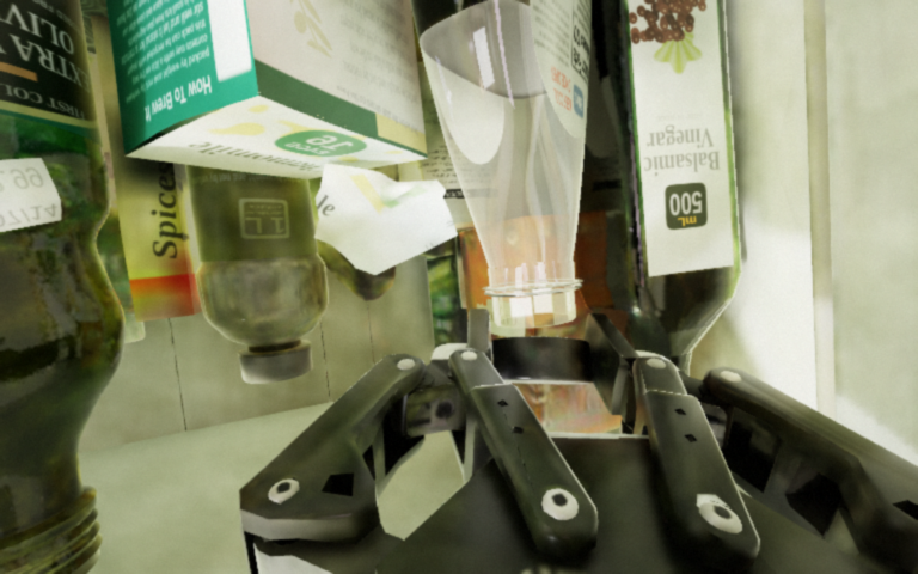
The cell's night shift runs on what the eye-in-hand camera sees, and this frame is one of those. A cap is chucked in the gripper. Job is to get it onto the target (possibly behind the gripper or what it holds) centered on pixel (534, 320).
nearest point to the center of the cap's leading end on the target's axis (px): (535, 336)
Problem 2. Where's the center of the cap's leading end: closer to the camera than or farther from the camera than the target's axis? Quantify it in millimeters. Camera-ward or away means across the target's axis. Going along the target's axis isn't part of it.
Hard to tell from this view: somewhere between 20.0 mm closer and 8.0 mm closer. A closer look or another angle would help.
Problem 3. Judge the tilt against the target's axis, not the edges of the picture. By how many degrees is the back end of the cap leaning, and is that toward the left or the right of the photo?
3°, toward the left.
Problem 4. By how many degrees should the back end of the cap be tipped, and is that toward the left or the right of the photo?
3°, toward the right.
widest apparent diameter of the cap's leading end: 101 px
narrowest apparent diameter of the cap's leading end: 12 px
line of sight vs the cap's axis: 83°
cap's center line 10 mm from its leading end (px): (538, 368)
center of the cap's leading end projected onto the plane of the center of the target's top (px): (536, 325)
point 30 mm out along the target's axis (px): (540, 390)
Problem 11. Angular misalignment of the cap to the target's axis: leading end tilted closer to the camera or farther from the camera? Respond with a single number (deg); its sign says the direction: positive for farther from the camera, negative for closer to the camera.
20
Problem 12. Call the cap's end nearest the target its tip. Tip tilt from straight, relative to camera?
20° away from the camera.
